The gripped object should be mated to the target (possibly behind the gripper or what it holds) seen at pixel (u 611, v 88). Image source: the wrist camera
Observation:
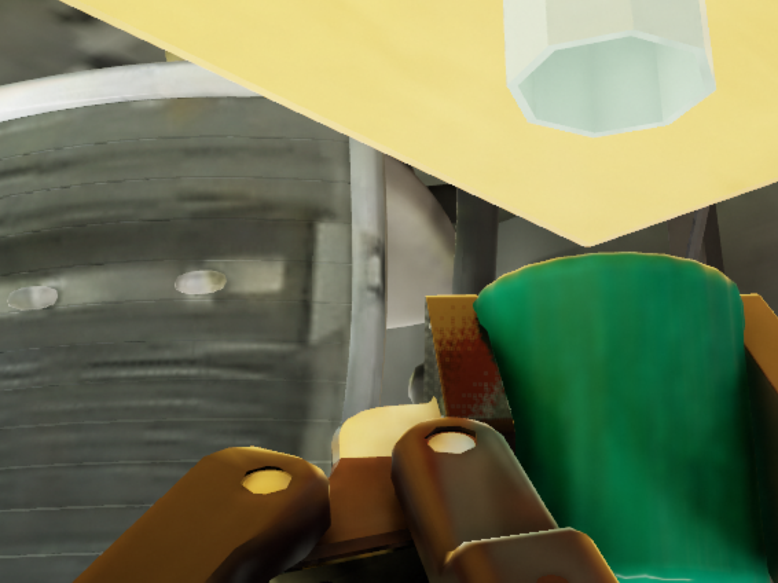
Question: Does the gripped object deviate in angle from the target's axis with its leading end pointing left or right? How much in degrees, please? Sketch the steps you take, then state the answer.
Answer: Leading end at [604, 297]
30 mm back along its center line: [620, 533]
If it were straight, that would be at [623, 532]
The difference has a component of 2.6 px left
At about 8.44 px/mm, that's 2.6 / 8.44 = 0.3 mm
Its tail end leans asin(0.3 / 30) = 1° that way, so its leading end points right
Answer: 1° right
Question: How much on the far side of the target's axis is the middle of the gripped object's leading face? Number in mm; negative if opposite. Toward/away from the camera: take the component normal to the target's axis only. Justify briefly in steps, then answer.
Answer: Leading end at [604, 297], target at [611, 88]
Gap along the axis ≈ 29.9 mm
Pushed straight on, it lands at [588, 98]
Its miss has a component of 8.2 px away from the camera
Scale that way ≈ 3.58 px/mm
Offset = 8.2 / 3.58 = 2.3 mm
Answer: +2.3
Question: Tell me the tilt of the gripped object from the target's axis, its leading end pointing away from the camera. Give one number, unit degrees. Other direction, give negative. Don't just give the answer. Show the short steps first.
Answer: If it were straight, the gripped object would be seen about 69° from end-on
It's seen about 70° from end-on
Its tail end leans 70 - 69 = 1° away from the camera, so its leading end points toward the camera
Answer: -1
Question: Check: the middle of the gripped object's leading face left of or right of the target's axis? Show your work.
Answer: Leading end at [604, 297], target at [611, 88]
Gap along the axis ≈ 29.9 mm
Pushed straight on, it lands at [588, 98]
Its miss has a component of 24.5 px left
Scale that way ≈ 7.24 px/mm
Offset = 24.5 / 7.24 = 3.4 mm
Answer: left
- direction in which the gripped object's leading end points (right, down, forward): [0.00, -0.90, 0.43]
